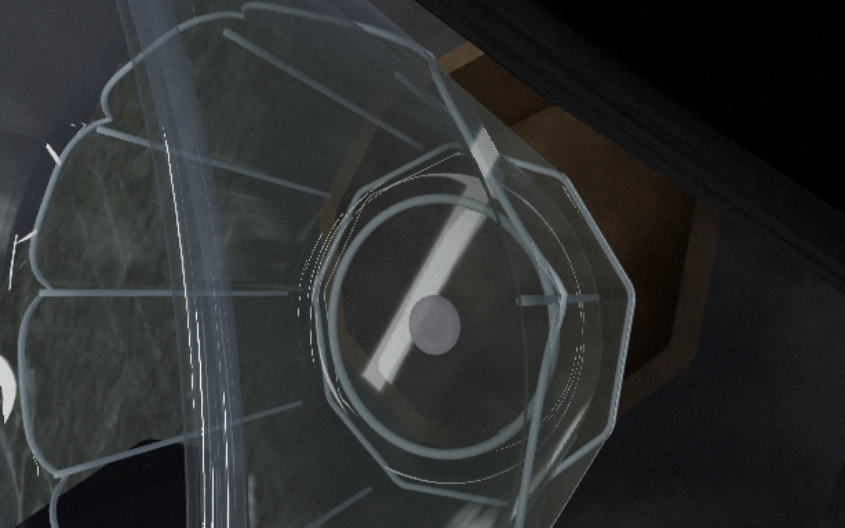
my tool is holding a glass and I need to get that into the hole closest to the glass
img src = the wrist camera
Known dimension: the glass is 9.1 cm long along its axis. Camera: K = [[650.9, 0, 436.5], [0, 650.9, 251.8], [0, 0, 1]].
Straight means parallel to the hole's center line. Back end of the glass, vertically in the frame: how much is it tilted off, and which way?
4°, down

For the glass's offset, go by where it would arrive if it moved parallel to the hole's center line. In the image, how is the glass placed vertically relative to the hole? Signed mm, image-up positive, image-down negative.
-16 mm

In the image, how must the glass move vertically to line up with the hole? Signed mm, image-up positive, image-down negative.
+16 mm

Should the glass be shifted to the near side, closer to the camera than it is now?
Yes
